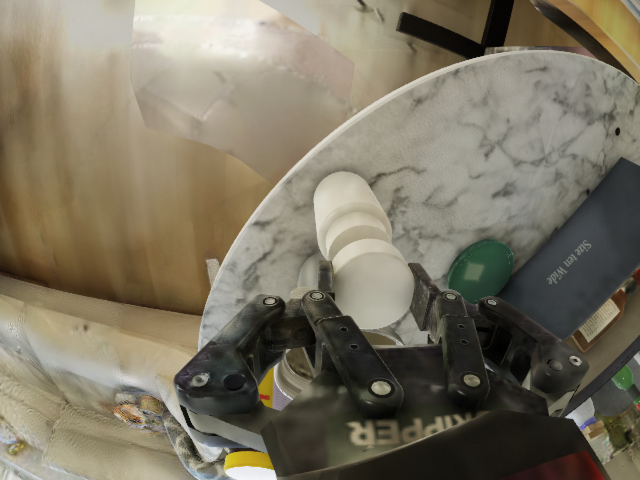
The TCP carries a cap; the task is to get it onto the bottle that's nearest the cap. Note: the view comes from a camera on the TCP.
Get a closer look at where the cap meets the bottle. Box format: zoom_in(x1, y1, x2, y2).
zoom_in(290, 180, 440, 330)
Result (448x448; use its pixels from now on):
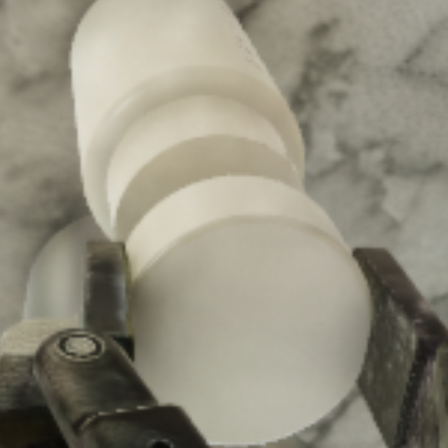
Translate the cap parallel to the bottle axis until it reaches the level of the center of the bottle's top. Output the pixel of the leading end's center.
[216, 236]
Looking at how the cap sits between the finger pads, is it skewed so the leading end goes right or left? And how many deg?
0.4° left
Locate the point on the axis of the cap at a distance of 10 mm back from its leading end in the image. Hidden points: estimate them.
[241, 315]
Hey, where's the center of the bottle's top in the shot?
[213, 226]
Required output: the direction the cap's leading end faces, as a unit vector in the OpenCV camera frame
[-0.01, -0.35, 0.94]
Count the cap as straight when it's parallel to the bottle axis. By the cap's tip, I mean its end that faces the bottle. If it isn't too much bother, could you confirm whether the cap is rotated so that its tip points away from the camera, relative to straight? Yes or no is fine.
Yes
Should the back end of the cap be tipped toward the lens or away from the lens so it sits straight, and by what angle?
Away from the lens, 9.0°
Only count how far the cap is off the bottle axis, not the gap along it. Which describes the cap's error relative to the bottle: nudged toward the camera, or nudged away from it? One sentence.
It's nudged away from the camera.
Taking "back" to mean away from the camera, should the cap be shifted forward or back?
forward
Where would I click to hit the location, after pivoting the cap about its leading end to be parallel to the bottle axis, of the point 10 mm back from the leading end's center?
[243, 322]
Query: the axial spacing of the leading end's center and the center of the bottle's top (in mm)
18.8
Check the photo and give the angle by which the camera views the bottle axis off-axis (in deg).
33.5
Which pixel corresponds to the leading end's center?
[233, 290]
